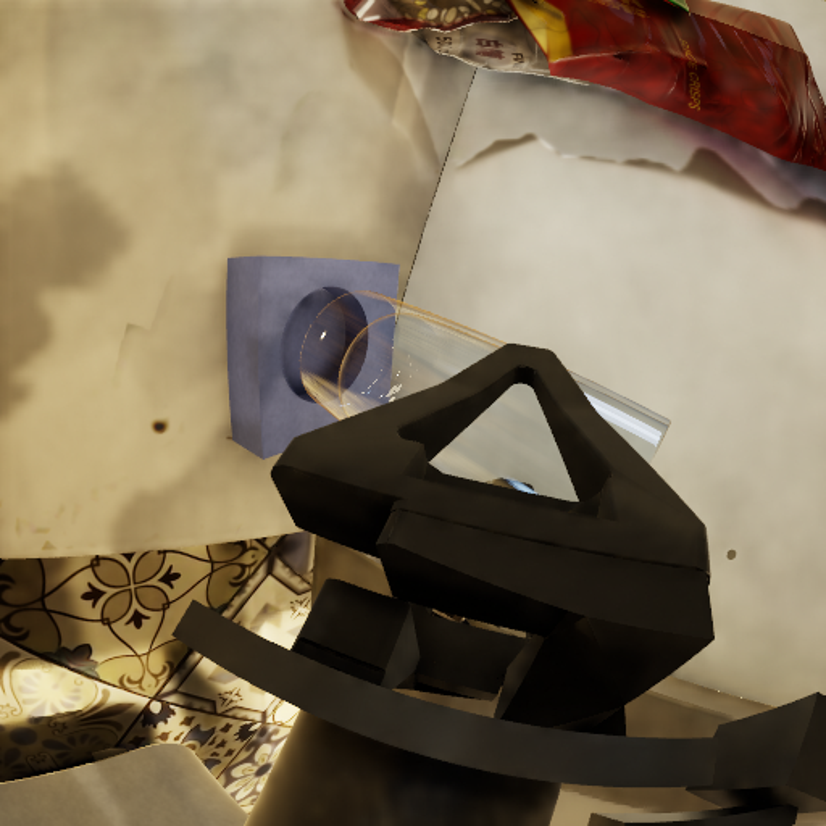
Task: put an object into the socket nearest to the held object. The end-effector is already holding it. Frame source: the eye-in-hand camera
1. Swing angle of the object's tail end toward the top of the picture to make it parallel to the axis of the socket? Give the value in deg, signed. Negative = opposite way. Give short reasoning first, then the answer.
Leading end at (350, 349)
50 mm back along its center line: (435, 397)
If it were straight, that would be at (448, 372)
The difference has a component of 27.3 px toward the bottom of the picture
At about 2.74 px/mm, that's 27.3 / 2.74 = 10.0 mm
Its tail end leans asin(10.0 / 50) = 12° that way, so its leading end points toward the top of the picture
So: 12
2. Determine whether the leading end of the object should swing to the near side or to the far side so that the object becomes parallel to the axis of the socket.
Near side
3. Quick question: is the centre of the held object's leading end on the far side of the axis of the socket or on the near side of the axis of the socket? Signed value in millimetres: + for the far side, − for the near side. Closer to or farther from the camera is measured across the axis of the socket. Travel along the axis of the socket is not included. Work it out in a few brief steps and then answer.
Leading end at (350, 349), socket at (328, 345)
Gap along the axis ≈ 21.3 mm
Pushed straight in, it lands at (319, 342)
Its miss has a component of 9.9 px to the near side
Scale that way ≈ 1.52 px/mm
Offset = 9.9 / 1.52 = 6.5 mm
So: -6.5
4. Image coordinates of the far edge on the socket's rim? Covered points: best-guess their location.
(366, 354)
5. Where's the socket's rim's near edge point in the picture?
(282, 335)
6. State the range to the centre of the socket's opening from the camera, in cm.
19.8 cm
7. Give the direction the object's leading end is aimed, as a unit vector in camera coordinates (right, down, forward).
[-0.71, -0.45, 0.55]
